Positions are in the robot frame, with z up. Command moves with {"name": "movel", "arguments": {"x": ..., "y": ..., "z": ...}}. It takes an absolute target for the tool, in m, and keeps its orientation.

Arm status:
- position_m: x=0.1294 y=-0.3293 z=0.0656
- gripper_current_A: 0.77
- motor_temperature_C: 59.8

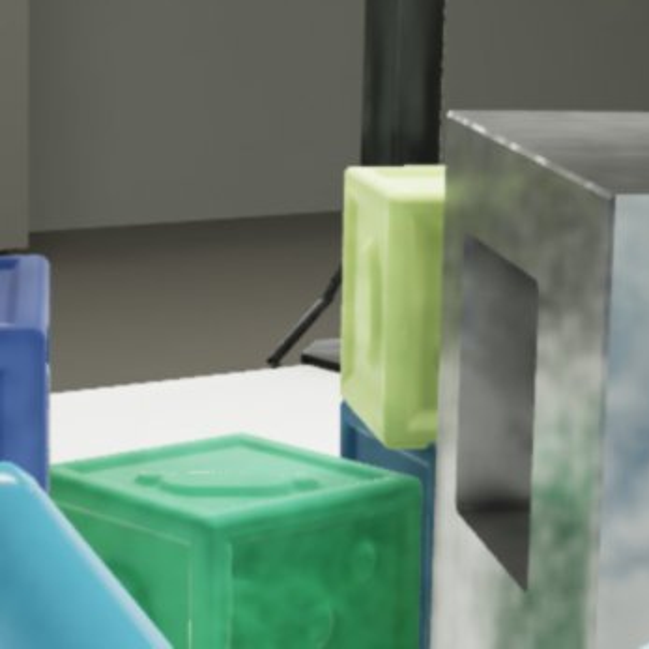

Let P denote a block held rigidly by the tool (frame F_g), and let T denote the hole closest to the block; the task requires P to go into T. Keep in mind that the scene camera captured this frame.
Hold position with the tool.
{"name": "movel", "arguments": {"x": 0.1294, "y": -0.3293, "z": 0.0656}}
